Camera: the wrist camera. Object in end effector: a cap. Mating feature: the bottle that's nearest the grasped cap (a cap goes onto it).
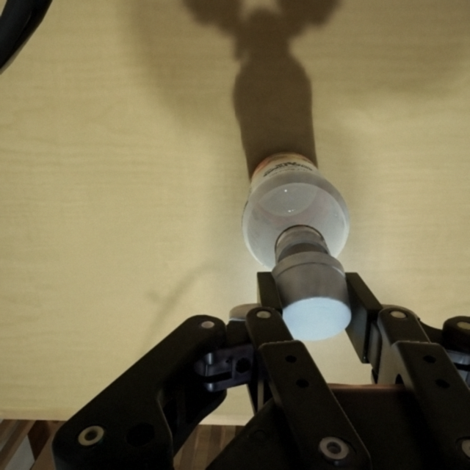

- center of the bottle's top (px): (303, 264)
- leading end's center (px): (306, 277)
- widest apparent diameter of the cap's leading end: 75 px
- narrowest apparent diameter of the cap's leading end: 49 px
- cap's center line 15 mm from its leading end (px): (311, 304)
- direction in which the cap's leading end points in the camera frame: [0.01, -0.66, 0.75]
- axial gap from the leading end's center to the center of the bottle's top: 12.9 mm
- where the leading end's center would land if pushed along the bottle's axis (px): (303, 266)
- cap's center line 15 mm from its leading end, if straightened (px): (310, 293)
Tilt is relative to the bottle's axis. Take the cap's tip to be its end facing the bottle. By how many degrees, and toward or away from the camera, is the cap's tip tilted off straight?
24 degrees, toward the camera.
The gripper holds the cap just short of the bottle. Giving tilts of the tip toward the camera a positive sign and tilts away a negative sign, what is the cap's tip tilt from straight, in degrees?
+24°
